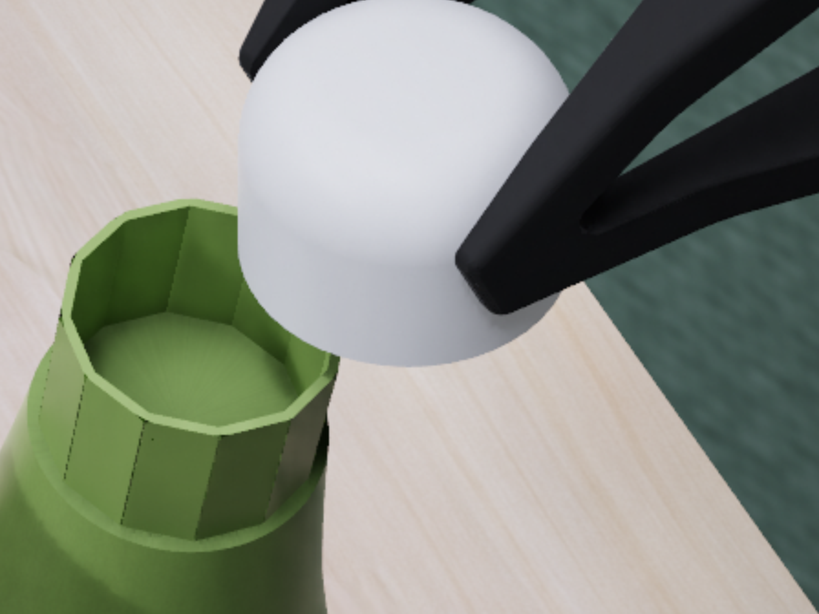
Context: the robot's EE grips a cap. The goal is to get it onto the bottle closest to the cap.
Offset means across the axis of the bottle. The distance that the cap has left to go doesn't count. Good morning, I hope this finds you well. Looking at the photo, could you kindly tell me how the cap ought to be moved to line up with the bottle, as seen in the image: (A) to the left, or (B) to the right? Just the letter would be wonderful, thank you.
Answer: A
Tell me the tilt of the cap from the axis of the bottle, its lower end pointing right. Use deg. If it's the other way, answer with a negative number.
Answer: 10
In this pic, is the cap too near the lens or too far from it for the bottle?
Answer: Too far
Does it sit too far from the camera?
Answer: Yes.
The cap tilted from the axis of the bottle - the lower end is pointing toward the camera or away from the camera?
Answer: toward
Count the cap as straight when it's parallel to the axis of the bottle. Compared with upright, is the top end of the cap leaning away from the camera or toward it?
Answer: away
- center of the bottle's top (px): [204, 314]
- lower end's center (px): [405, 245]
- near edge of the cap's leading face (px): [371, 364]
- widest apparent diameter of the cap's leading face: 335 px
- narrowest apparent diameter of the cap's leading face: 238 px
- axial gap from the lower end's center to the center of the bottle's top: 8.6 mm
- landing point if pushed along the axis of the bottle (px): [393, 283]
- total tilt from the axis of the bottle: 12°
